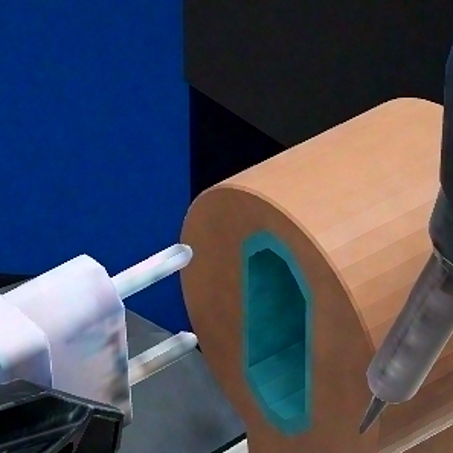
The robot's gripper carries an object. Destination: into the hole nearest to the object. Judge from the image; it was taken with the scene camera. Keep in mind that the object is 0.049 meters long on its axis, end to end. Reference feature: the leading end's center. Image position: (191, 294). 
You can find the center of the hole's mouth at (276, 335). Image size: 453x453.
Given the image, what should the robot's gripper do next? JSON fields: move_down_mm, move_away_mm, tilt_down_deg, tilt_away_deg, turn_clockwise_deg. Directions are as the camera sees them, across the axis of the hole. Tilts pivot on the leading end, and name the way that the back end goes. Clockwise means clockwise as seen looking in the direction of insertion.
{"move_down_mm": 12.8, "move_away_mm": 23.4, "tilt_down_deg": -1, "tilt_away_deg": -1, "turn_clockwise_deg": 0}
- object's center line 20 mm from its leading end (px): (96, 345)
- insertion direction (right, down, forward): [0.79, -0.41, 0.46]
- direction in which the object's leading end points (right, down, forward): [0.79, -0.43, 0.44]
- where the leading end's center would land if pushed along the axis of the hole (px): (303, 239)
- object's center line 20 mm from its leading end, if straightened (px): (95, 342)
